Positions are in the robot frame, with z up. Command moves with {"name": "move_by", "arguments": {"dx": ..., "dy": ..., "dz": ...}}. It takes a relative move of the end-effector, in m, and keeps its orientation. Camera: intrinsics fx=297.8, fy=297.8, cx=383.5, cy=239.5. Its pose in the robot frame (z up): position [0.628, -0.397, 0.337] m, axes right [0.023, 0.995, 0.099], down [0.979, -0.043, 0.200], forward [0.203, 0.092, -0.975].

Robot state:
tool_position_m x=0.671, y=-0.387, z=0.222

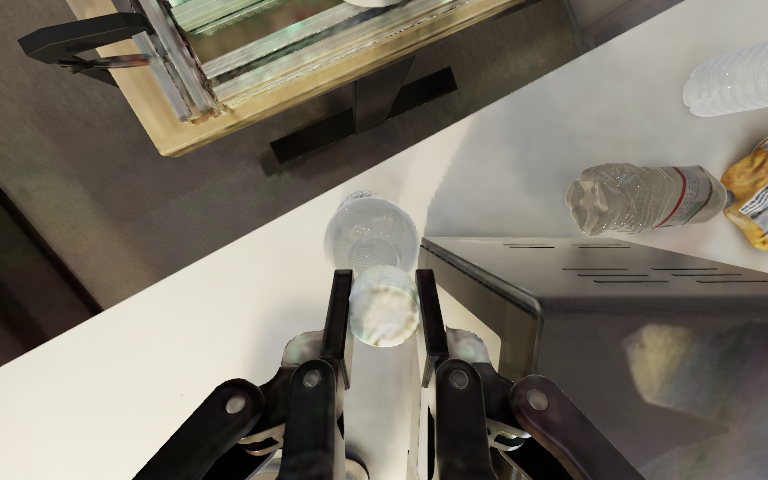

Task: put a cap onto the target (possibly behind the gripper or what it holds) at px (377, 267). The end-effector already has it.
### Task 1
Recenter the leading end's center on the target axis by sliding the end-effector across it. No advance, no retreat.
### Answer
{"name": "move_by", "arguments": {"dx": -0.002, "dy": 0.000, "dz": 0.000}}
